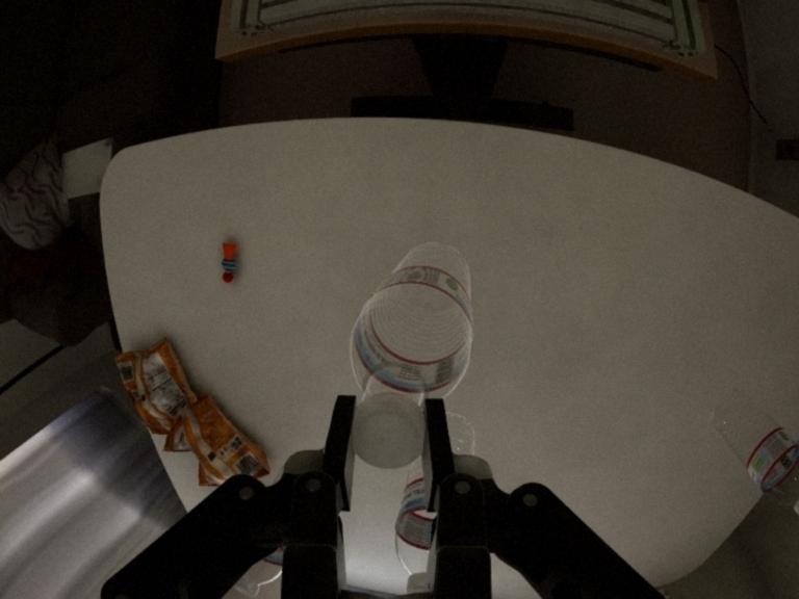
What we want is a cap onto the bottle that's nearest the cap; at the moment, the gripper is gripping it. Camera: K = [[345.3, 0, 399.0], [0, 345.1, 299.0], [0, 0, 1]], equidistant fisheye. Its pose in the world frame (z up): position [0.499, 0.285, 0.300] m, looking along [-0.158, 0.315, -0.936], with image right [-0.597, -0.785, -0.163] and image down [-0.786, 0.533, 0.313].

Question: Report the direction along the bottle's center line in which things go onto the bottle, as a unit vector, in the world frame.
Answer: [0.00, 0.00, -1.00]
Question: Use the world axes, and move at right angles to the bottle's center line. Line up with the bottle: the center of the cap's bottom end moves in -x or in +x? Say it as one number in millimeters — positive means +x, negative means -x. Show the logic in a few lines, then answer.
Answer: Move right ≈ -1.7 mm, along [-0.78, -0.62, 0.00]
Move away from the camera ≈ -5.8 mm, along [-0.62, 0.78, 0.00]
x: -1.7 × -0.78 + -5.8 × -0.62 = 4.9 mm
Answer: 4.9
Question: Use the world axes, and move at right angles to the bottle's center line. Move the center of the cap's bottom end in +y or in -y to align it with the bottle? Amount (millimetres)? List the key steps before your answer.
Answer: Move right ≈ -1.7 mm, along [-0.78, -0.62, 0.00]
Move away from the camera ≈ -5.8 mm, along [-0.62, 0.78, 0.00]
y: -1.7 × -0.62 + -5.8 × 0.78 = -3.5 mm
Answer: -y, 3.5 mm
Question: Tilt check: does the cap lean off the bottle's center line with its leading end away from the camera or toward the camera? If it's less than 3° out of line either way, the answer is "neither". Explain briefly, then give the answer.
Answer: If it were straight, the cap would be seen about 41° from end-on
It's seen about 27° from end-on
Its rear end leans 41 - 27 = 14° toward the camera, so its leading end points away from the camera
Answer: Away
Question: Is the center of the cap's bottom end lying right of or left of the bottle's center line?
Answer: Right
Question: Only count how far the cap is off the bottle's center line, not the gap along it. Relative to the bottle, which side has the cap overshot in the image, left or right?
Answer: Right
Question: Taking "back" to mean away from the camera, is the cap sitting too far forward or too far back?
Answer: too far back
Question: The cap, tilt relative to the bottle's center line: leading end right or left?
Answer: Left
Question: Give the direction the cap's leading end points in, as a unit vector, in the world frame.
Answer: [-0.06, 0.28, -0.96]
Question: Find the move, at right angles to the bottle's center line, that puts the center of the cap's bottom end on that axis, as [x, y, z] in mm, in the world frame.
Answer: [4.9, -3.5, 0.0]
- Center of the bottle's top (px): [390, 406]
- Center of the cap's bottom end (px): [388, 425]
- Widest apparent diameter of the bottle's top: 58 px
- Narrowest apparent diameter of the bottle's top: 45 px
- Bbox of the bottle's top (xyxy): [362, 381, 419, 428]
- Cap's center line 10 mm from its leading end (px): [388, 437]
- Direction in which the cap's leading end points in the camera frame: [-0.03, -0.11, 0.99]
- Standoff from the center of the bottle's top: 4.5 mm
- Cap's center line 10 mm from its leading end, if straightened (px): [383, 442]
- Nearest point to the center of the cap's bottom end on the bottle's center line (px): [387, 413]
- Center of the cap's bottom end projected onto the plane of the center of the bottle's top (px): [390, 418]
